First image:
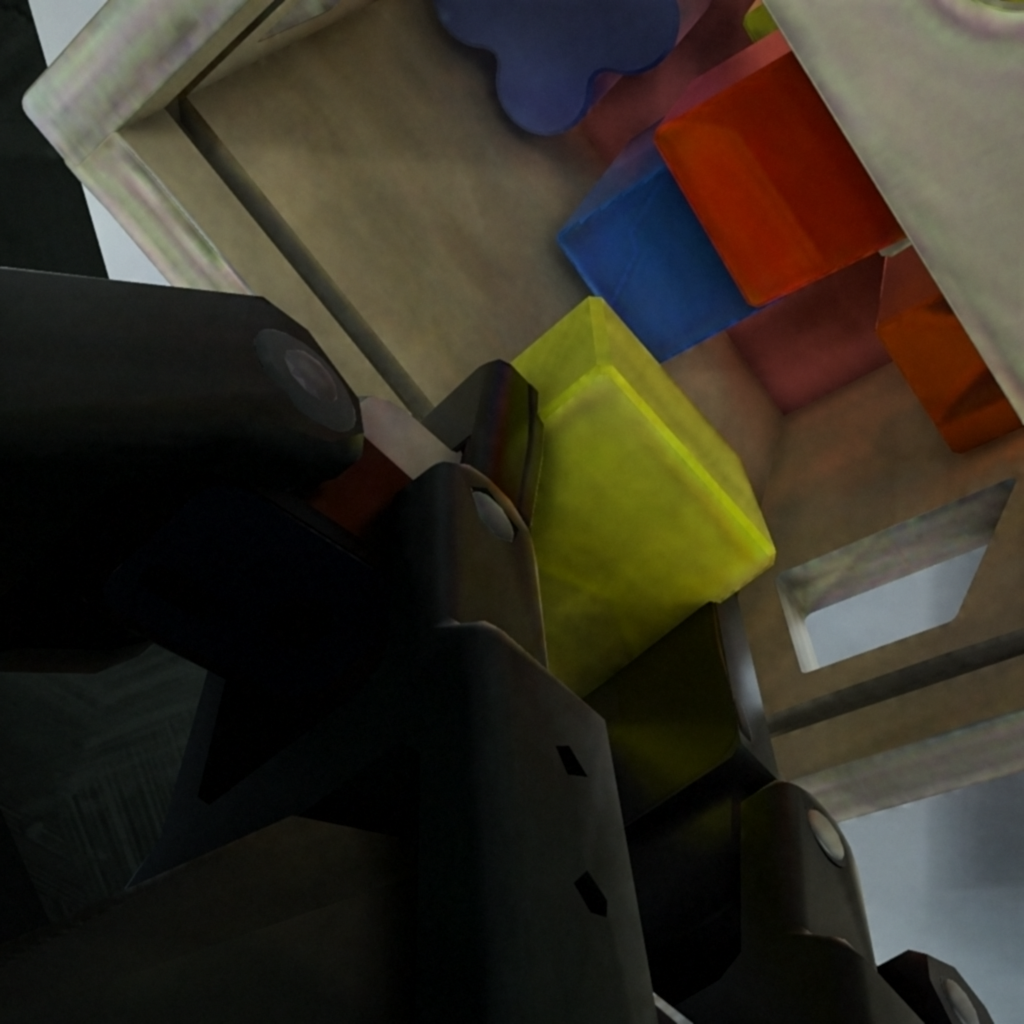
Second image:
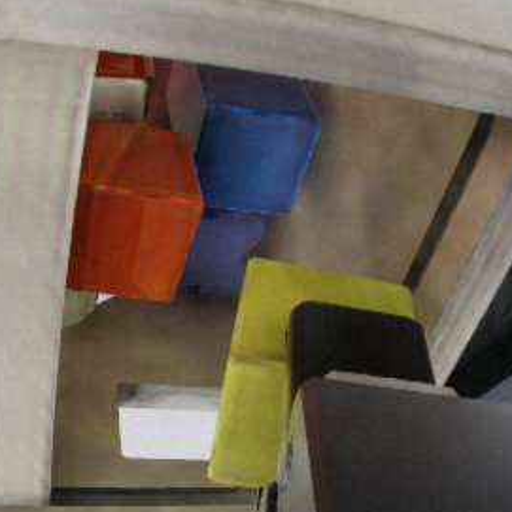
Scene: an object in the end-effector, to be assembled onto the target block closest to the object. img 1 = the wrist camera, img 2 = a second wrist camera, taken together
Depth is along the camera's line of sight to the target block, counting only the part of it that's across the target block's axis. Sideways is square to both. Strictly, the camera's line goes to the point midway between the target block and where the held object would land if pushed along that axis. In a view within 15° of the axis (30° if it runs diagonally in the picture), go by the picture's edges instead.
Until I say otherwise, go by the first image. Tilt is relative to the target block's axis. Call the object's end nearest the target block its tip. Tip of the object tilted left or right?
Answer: Left
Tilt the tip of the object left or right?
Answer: Right
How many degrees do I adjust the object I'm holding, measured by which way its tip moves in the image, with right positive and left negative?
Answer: 11°
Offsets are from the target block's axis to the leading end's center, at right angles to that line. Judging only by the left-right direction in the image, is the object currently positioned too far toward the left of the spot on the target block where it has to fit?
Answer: No
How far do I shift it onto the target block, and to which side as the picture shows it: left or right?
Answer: 1.0 mm to the left
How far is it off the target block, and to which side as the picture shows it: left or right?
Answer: 1.0 mm to the right
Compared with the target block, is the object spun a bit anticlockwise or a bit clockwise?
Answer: anticlockwise
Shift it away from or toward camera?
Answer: Toward
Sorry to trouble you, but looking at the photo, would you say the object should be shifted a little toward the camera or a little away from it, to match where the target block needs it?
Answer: toward
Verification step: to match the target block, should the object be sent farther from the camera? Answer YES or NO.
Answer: NO
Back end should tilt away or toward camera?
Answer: away
